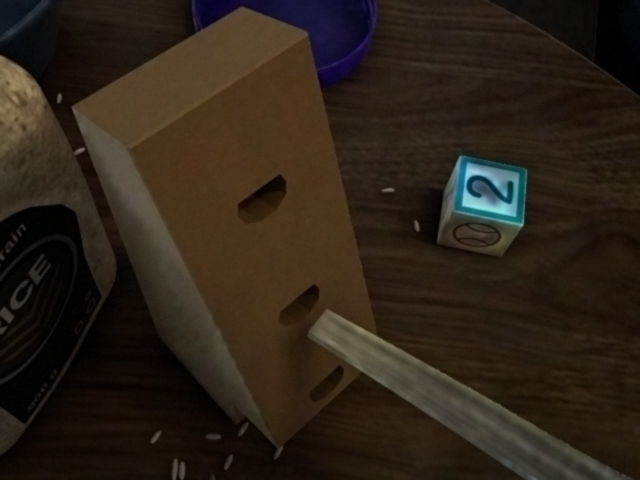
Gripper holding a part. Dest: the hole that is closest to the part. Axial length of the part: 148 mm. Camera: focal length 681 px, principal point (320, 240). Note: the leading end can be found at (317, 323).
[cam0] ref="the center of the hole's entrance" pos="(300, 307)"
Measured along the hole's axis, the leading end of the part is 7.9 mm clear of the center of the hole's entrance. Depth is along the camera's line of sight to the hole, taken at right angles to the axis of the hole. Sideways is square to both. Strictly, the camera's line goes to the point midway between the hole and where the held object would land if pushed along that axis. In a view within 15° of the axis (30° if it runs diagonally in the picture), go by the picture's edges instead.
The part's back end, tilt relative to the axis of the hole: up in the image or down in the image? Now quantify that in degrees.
up, 7 deg
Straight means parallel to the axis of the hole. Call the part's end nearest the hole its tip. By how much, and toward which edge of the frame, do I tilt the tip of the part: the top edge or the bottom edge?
7° toward the top edge
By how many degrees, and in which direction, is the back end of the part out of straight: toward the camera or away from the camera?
14°, away from the camera
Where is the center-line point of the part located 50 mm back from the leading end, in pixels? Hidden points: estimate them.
(481, 420)
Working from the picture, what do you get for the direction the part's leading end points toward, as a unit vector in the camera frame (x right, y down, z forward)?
[-0.81, -0.43, 0.39]
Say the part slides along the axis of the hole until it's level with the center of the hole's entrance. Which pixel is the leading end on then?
(299, 309)
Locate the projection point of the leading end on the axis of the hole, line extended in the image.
(318, 322)
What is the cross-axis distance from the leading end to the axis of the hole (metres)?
0.0005 m
